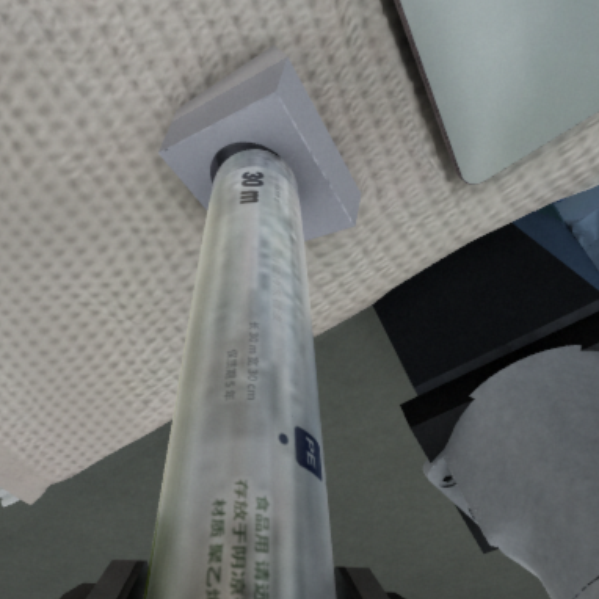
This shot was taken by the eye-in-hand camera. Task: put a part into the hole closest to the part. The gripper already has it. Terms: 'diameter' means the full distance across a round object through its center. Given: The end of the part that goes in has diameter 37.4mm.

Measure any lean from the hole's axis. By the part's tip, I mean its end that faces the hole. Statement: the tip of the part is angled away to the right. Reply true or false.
false

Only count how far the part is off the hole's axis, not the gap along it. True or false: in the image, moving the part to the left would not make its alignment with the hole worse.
True

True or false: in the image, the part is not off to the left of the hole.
True

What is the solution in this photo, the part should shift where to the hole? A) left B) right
A

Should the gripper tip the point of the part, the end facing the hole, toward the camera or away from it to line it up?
Toward the camera
